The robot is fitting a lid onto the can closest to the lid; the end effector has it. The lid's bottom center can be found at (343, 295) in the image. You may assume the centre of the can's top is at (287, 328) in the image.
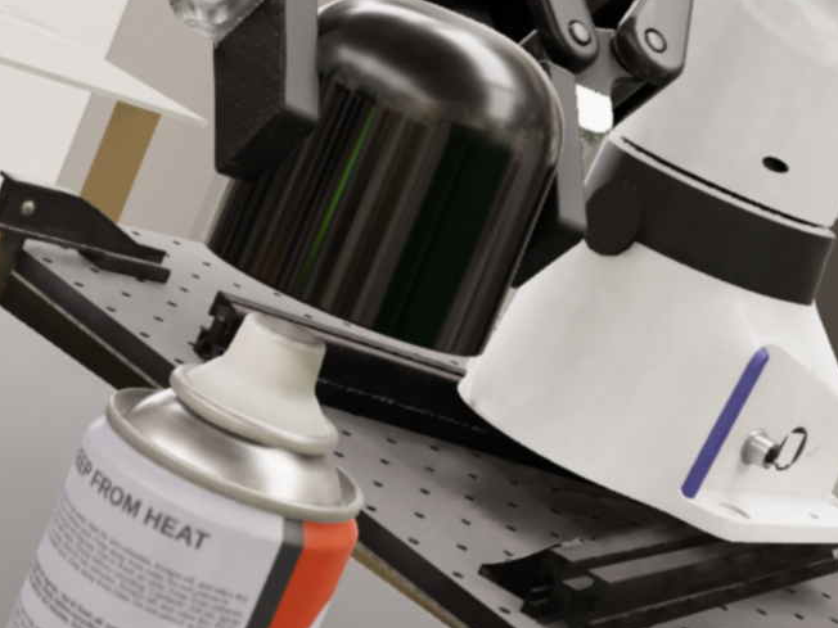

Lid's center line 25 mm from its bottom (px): (397, 164)
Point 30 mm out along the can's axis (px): (351, 176)
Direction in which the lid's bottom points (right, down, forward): [-0.38, 0.91, 0.15]
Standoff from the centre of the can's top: 10.9 mm
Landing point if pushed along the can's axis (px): (319, 351)
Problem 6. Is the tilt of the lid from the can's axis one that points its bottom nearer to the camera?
Yes
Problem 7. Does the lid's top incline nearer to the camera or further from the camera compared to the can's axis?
Further
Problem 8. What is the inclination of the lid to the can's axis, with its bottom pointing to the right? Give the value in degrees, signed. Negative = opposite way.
1
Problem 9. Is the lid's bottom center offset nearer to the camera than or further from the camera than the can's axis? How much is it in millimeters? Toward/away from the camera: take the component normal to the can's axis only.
7.7 mm nearer
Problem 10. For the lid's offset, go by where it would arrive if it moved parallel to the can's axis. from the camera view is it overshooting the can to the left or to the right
to the right
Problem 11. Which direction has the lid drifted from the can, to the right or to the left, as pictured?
It has drifted to the right.
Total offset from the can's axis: 10.3 mm
